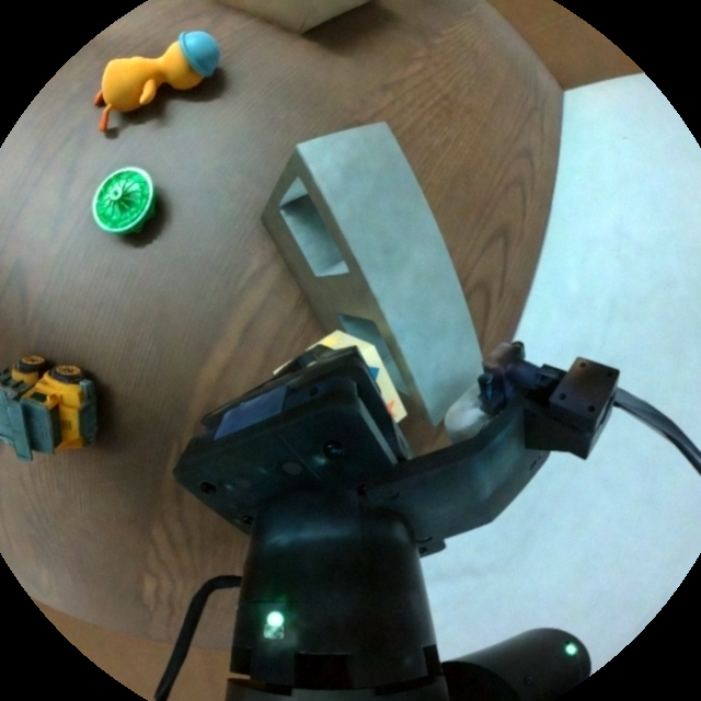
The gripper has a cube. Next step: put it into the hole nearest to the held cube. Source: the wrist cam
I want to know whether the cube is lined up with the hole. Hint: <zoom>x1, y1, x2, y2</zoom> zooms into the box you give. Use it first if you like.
<zoom>250, 280, 460, 490</zoom>
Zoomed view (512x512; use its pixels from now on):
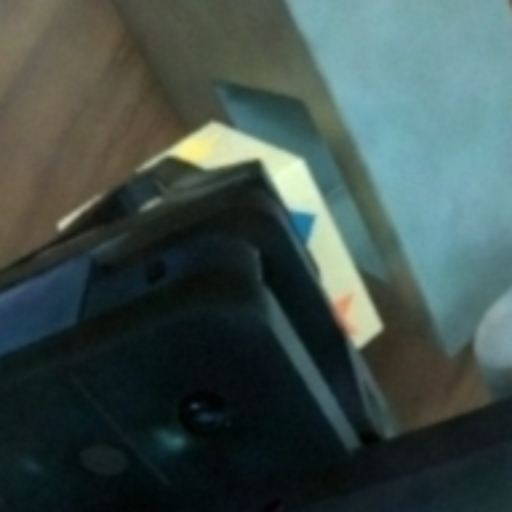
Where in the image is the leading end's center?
(296, 218)
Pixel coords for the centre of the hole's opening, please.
(295, 175)
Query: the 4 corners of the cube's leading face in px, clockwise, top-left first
(214, 119), (305, 157), (386, 328), (289, 260)
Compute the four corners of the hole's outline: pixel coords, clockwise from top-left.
(209, 78), (303, 98), (392, 286), (289, 227)
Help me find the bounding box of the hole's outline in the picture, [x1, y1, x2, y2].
[209, 78, 392, 286]
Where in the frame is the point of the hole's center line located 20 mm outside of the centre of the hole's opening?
(230, 222)
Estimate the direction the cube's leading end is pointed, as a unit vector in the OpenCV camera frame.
[0.80, -0.55, 0.23]
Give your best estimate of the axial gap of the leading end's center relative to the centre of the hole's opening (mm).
6 mm
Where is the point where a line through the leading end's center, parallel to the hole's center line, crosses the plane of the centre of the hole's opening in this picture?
(313, 205)
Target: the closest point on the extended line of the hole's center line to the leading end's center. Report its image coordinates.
(277, 188)
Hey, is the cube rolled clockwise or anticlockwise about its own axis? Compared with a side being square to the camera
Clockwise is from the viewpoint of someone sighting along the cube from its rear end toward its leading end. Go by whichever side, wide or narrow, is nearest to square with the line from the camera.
Clockwise
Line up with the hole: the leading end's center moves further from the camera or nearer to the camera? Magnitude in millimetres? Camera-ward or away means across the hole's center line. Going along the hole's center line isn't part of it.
Nearer, 3 mm
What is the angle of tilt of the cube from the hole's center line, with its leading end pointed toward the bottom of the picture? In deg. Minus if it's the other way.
+1
